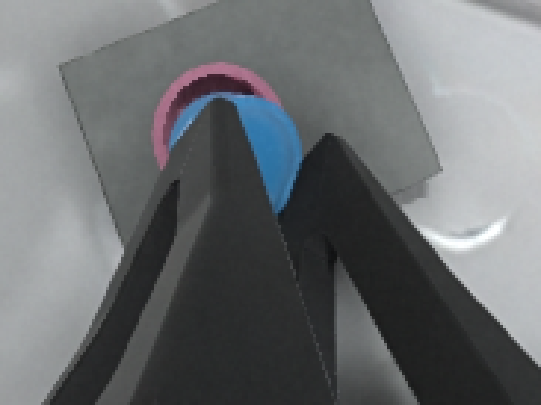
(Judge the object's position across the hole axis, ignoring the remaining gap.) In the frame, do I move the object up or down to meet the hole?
up
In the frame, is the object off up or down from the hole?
down
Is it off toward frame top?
No
